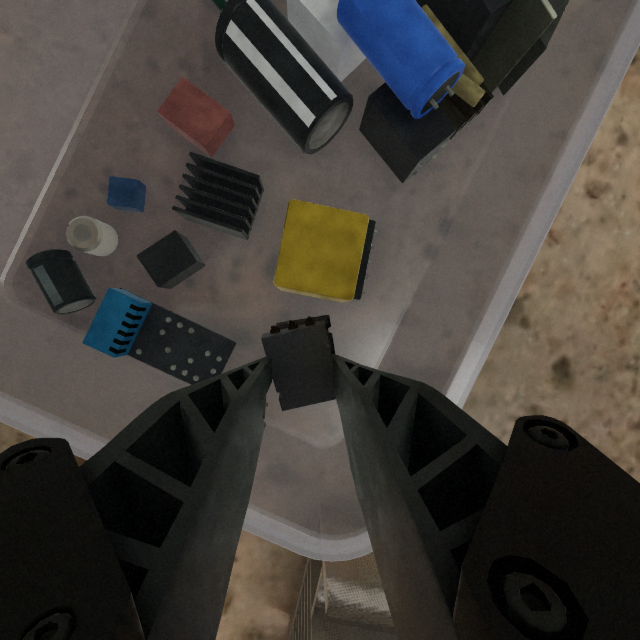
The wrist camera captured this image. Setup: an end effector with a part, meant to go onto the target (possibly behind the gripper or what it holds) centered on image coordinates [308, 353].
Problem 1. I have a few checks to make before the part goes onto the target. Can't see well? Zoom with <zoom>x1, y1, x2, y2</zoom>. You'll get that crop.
<zoom>210, 270, 380, 440</zoom>
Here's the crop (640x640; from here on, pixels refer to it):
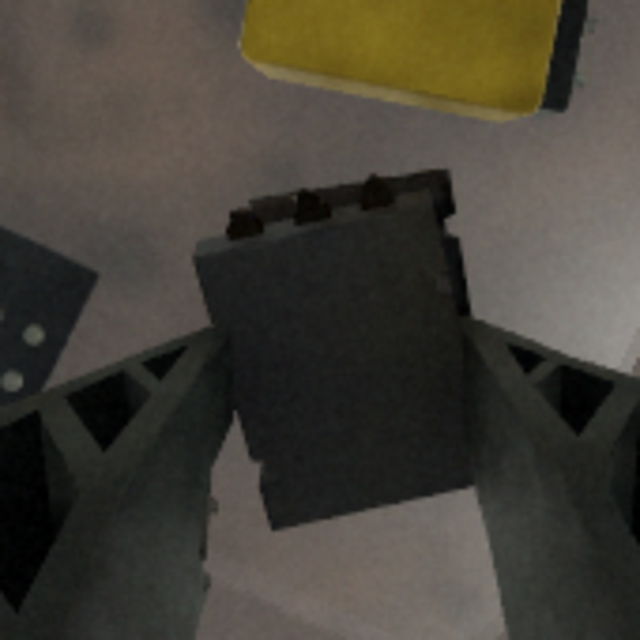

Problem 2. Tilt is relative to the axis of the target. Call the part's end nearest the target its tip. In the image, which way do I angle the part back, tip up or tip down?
Tip down

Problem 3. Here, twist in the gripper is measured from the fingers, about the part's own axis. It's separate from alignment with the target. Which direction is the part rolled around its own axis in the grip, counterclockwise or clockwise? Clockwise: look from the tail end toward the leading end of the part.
Counterclockwise

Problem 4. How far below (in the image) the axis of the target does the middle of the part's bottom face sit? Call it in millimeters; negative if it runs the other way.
1.5

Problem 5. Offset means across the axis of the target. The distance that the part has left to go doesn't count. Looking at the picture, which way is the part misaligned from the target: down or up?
Down

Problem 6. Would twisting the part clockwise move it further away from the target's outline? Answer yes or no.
No

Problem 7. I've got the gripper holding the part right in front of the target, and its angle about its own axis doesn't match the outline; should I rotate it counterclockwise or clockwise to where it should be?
Rotate it 4° clockwise.

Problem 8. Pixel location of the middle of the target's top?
[369, 314]

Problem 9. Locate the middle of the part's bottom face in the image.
[349, 350]

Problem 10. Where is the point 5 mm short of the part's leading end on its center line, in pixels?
[349, 375]

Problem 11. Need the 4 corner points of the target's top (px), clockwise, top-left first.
[246, 197], [450, 166], [491, 429], [288, 462]

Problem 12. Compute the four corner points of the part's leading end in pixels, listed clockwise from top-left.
[199, 238], [428, 187], [488, 455], [274, 502]

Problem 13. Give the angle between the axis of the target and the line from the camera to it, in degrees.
7

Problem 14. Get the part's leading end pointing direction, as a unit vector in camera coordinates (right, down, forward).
[-0.05, -0.28, 0.96]

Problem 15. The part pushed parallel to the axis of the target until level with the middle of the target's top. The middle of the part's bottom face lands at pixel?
[350, 330]
